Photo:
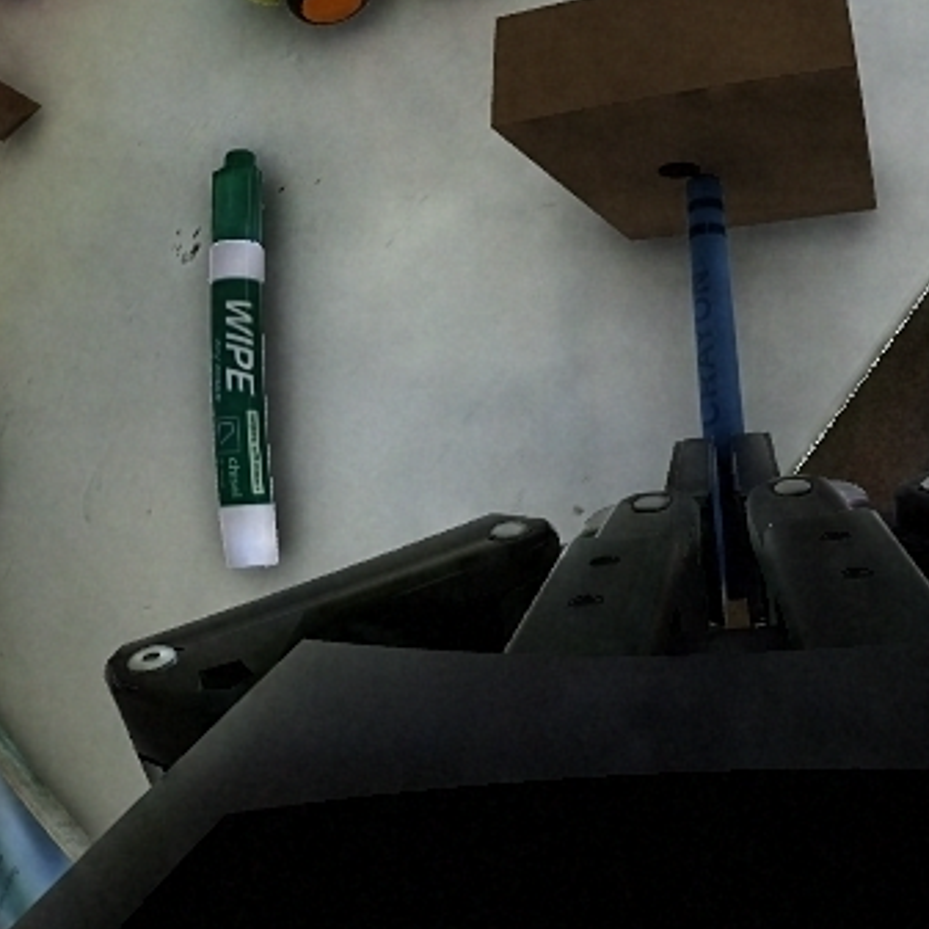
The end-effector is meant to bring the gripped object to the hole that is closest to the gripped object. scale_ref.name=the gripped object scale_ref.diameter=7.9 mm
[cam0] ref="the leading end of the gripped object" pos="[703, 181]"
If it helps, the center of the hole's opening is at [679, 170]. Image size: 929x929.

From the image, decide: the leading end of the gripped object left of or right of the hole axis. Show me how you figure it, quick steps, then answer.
Leading end at [703, 181], hole at [679, 170]
Gap along the axis ≈ 2.4 mm
Pushed straight in, it lands at [702, 170]
Its miss has a component of 23.6 px right
Scale that way ≈ 4.73 px/mm
Offset = 23.6 / 4.73 = 5.0 mm
=> right
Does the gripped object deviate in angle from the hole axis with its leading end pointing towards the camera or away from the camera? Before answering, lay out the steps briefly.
If it were straight, the gripped object would be seen about 70° from end-on
It's seen about 59° from end-on
Its back end leans 70 - 59 = 11° towards the camera, so its leading end points away from the camera
=> away
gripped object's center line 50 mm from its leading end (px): [721, 411]
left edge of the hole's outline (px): [657, 171]
